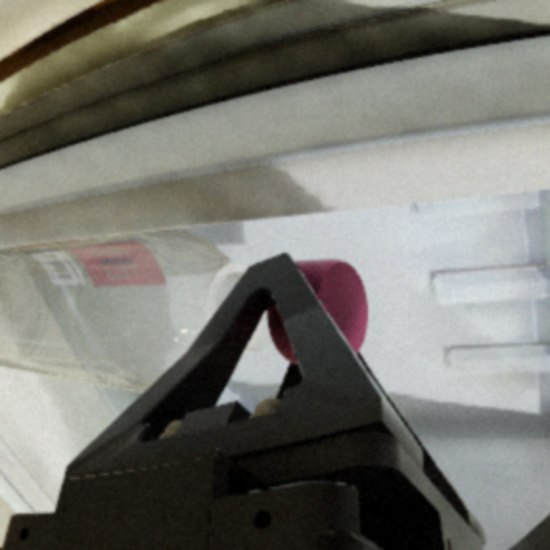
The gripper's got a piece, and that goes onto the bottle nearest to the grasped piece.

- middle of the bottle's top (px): (259, 311)
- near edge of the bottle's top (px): (235, 311)
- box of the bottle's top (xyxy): [236, 271, 279, 350]
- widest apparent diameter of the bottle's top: 79 px
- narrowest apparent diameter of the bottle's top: 43 px
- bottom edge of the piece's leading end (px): (299, 364)
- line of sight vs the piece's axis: 54°
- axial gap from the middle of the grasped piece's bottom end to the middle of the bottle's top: 15 mm
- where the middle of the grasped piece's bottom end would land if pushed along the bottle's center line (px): (256, 312)

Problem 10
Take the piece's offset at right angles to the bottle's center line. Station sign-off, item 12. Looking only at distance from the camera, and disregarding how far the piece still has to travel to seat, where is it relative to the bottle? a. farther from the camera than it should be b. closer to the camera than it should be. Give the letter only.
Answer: b

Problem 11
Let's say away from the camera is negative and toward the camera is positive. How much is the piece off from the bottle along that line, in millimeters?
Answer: +2 mm

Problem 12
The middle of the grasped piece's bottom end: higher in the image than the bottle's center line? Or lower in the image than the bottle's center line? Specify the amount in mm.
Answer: 0 mm

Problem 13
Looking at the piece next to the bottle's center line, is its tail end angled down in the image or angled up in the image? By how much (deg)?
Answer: 0°

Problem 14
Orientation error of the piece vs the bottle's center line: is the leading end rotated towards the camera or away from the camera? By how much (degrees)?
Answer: away, 6°

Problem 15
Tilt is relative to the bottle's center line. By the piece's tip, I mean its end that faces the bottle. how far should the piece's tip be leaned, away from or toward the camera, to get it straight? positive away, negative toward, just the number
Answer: -6°
